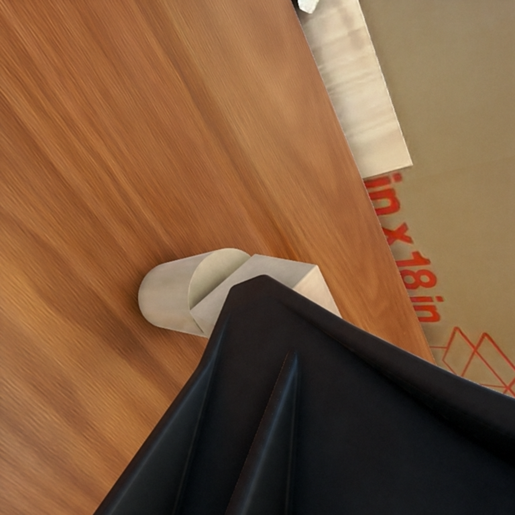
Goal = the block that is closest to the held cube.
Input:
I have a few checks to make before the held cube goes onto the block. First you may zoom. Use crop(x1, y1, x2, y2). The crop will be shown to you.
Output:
crop(170, 230, 370, 430)
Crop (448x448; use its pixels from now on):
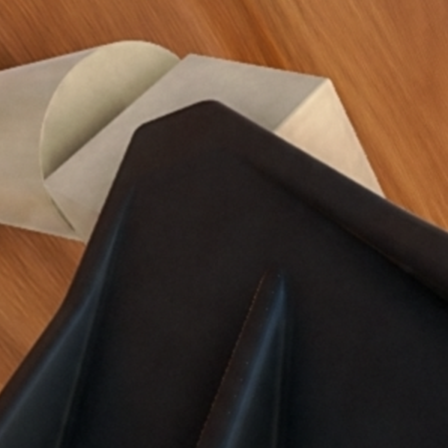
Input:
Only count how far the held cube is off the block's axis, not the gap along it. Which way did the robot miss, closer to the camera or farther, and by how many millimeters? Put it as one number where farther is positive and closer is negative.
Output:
+2.4 mm
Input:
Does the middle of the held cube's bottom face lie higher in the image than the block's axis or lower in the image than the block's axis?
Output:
lower
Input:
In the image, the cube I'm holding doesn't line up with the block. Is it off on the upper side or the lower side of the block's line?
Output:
lower
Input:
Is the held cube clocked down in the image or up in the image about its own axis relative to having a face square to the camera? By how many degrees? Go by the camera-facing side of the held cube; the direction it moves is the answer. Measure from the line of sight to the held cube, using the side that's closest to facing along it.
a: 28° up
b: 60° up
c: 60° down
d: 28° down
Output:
a
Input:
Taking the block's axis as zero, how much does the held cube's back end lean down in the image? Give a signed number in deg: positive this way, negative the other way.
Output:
5
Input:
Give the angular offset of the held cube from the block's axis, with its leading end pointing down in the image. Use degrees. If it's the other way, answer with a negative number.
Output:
-5
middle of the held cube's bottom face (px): [167, 191]
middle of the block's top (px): [133, 144]
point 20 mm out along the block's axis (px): [220, 162]
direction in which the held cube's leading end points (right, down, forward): [-0.60, -0.13, 0.79]
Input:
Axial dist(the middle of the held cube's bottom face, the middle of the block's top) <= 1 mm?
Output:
no
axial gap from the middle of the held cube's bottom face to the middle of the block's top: 7.5 mm
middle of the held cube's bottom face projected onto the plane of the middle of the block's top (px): [137, 183]
